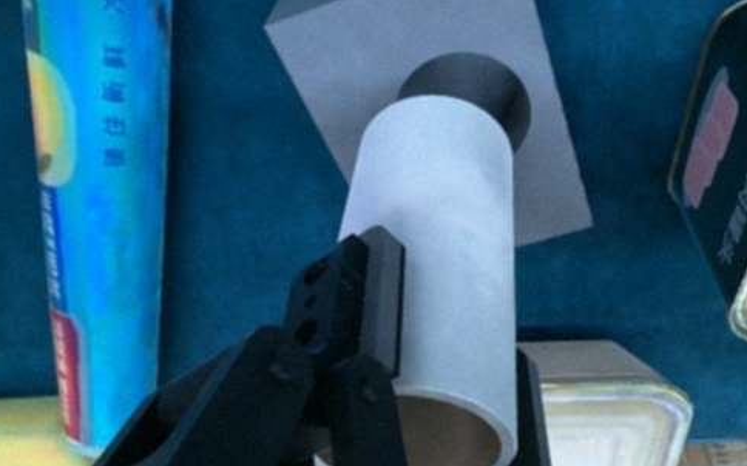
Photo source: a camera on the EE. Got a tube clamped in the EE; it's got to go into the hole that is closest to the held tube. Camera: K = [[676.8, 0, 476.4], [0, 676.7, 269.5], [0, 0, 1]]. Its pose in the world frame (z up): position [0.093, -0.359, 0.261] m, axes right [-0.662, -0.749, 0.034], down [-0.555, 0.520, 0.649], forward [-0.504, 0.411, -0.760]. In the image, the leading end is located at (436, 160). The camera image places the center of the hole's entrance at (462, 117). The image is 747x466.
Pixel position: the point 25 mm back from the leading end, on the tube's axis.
(430, 215)
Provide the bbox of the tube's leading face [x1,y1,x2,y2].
[360, 95, 511, 216]
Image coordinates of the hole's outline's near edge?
(463, 51)
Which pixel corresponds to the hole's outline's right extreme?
(531, 117)
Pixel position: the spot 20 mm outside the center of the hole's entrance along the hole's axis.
(464, 147)
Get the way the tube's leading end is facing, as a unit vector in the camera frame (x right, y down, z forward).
[0.03, -0.73, 0.68]
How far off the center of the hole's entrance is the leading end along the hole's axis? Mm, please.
33 mm
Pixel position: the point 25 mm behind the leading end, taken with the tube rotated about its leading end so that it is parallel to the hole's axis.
(435, 208)
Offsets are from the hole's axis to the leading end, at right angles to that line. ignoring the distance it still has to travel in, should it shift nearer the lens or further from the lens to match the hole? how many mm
further from the lens, 3 mm
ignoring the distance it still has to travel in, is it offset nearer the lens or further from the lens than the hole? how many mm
nearer the lens, 3 mm
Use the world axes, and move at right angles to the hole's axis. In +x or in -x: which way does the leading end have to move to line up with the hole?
-x
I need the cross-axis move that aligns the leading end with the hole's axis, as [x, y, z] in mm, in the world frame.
[-8.0, -4.6, 0.0]
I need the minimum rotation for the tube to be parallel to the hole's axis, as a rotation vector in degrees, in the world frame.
[7, 3, 0]
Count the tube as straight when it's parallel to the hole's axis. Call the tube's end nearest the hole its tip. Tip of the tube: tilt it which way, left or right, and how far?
3° to the left
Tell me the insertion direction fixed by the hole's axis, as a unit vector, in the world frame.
[0.00, 0.00, -1.00]
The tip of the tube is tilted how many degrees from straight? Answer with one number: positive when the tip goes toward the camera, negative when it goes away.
+7°
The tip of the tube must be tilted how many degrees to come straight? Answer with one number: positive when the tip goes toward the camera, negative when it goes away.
-7°
